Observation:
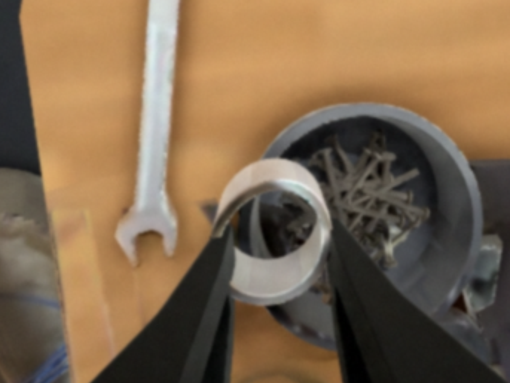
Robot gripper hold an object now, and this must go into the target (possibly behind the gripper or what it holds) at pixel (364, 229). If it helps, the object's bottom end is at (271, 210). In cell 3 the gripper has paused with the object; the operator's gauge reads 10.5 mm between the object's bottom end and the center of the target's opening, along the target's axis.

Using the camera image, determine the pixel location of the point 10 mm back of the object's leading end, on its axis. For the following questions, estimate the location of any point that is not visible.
(271, 226)
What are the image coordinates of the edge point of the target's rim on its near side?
(330, 121)
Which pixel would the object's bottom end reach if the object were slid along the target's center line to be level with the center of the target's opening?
(271, 197)
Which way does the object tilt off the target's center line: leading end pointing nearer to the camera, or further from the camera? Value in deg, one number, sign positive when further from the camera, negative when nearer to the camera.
-1
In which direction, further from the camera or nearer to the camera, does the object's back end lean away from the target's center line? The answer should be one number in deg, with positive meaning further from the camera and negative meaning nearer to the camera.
+1
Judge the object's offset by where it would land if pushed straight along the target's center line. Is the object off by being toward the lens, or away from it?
Toward the lens, 18.7 mm.
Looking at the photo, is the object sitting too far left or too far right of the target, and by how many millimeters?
Too far left, 23.6 mm
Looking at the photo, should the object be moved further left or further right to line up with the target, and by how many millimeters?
Further right, 23.6 mm
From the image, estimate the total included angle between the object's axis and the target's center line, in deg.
1
